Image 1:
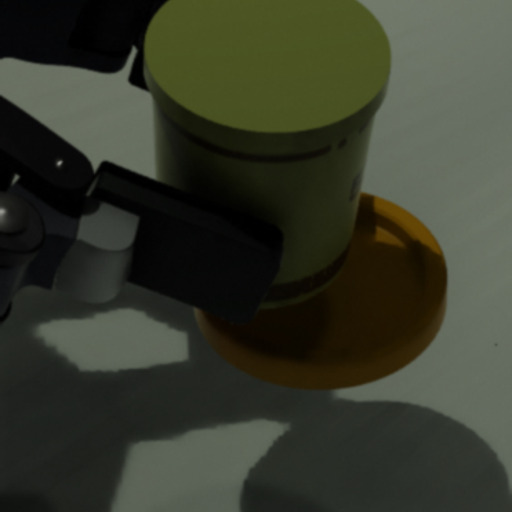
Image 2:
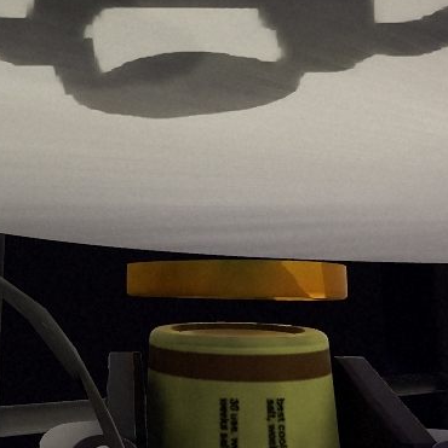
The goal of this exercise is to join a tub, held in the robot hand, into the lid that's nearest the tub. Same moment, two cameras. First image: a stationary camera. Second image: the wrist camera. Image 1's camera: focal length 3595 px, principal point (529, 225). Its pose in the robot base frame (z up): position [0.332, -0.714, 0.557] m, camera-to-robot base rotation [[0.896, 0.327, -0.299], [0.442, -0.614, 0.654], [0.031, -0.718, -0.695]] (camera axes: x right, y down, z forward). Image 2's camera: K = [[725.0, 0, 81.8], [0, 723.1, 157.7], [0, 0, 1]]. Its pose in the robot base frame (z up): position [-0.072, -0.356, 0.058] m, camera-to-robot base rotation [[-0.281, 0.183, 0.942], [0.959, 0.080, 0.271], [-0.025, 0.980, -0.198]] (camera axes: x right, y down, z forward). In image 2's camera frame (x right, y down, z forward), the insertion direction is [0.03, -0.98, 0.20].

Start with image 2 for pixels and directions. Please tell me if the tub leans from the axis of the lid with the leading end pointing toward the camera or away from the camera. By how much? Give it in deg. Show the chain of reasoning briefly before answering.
If it were straight, the tub would be seen about 91° from end-on
It's seen about 95° from end-on
Its tail end leans 95 - 91 = 4° away from the camera, so its leading end points toward the camera
Final answer: toward, 4°

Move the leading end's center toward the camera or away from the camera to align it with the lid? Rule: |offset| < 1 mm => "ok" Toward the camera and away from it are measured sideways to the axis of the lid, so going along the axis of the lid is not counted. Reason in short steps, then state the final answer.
Image 2: leading end at (236, 328), lid at (234, 297)
Image 1: leading end at (253, 246), lid at (320, 272)
Let g be the gap along the axis, d the offset away from image 2's camera, and s the offset to the right in image 2
s ≈ 0.4 mm
In image 2 it looks 6.7 mm out along the axis: 1.0 g + 0.01 d = 6.7
In image 1 it looks -12.9 mm across the axis (right is positive): 1.0 d + 0.02 s = -12.9
Solving: g = 6.8 mm, d = -12.9 mm
Final answer: away
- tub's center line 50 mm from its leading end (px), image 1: (266, 52)
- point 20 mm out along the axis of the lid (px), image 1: (319, 199)
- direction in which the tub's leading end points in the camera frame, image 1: [-0.10, 0.73, 0.68]
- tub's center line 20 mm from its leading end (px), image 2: (239, 424)
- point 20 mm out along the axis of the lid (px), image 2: (235, 385)
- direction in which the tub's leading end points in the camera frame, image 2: [0.00, -0.99, 0.14]
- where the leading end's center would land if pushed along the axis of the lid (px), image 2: (235, 296)
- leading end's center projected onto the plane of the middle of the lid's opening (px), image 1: (254, 270)
